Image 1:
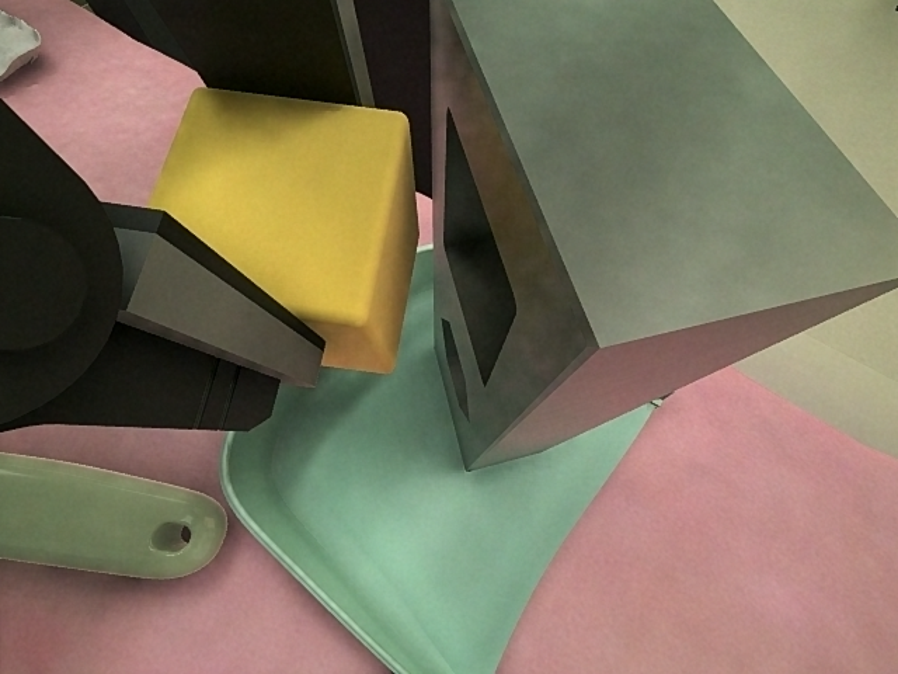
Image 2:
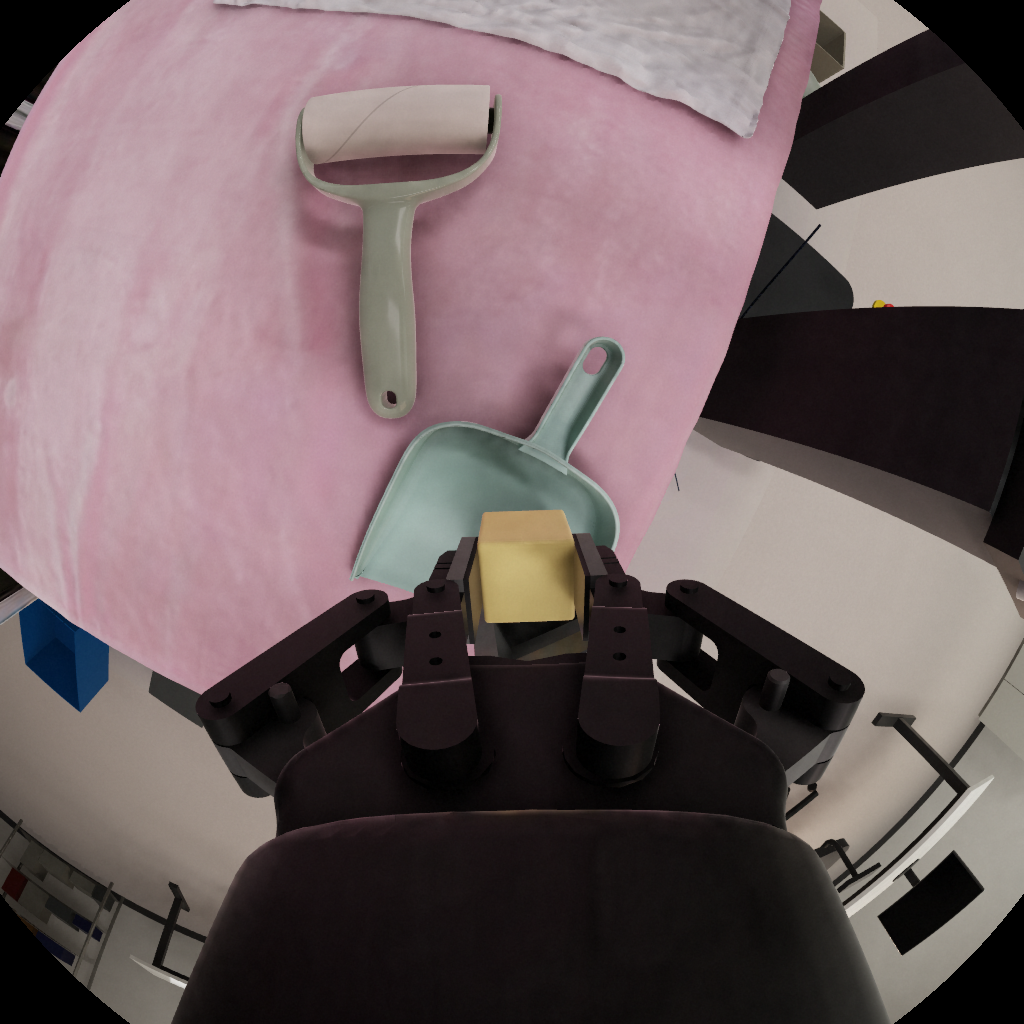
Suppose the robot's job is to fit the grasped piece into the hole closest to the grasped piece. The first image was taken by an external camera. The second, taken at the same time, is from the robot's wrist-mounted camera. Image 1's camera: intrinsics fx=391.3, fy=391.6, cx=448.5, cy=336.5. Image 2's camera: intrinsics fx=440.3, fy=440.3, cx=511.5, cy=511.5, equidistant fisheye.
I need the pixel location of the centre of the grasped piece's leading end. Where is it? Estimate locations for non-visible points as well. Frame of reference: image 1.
(401, 265)
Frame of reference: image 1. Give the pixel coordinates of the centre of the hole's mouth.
(468, 266)
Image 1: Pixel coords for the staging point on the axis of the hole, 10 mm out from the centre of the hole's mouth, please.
(411, 278)
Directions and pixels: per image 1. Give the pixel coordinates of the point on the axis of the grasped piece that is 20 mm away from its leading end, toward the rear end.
(285, 248)
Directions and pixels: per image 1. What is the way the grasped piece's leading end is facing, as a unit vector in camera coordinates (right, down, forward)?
[0.99, 0.15, -0.02]
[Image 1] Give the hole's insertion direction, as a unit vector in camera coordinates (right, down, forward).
[0.97, -0.21, 0.12]
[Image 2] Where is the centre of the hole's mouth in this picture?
(534, 623)
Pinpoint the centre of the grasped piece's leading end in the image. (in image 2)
(528, 600)
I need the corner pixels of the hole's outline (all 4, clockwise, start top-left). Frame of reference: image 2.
(492, 617), (563, 584), (585, 628), (499, 667)
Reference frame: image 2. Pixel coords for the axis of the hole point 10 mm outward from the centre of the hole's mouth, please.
(524, 604)
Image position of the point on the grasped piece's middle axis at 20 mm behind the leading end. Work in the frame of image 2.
(526, 553)
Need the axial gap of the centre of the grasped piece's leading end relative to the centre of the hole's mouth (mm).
11.2
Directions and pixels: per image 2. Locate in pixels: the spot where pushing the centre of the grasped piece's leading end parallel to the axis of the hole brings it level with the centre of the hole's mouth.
(539, 621)
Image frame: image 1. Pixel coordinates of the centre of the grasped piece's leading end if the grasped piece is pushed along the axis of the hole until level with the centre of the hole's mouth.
(465, 253)
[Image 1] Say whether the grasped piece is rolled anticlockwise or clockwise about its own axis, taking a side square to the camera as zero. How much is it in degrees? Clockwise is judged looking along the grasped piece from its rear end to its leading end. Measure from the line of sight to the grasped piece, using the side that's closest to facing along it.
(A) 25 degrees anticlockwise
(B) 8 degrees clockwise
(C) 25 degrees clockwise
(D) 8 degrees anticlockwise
A
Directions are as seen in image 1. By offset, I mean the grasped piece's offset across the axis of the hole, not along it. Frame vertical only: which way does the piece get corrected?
Toward the bottom
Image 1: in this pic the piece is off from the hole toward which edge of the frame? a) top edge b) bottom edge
a
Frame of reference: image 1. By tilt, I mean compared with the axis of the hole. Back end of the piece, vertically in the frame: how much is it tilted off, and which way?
19°, up
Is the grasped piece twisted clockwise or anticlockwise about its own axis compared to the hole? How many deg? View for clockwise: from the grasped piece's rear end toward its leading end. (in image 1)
7 degrees clockwise
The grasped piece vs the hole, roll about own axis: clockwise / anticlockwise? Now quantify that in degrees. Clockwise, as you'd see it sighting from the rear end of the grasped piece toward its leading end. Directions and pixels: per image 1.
7 degrees clockwise
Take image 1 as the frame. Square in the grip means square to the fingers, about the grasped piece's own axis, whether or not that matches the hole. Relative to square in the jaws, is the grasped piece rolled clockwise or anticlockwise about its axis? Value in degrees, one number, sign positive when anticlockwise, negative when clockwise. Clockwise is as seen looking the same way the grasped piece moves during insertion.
1
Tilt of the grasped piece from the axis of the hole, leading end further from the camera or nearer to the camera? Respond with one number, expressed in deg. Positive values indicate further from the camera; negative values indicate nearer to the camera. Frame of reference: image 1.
-12
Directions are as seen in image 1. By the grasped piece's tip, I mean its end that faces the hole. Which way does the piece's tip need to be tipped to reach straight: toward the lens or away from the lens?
Away from the lens, by 12°.
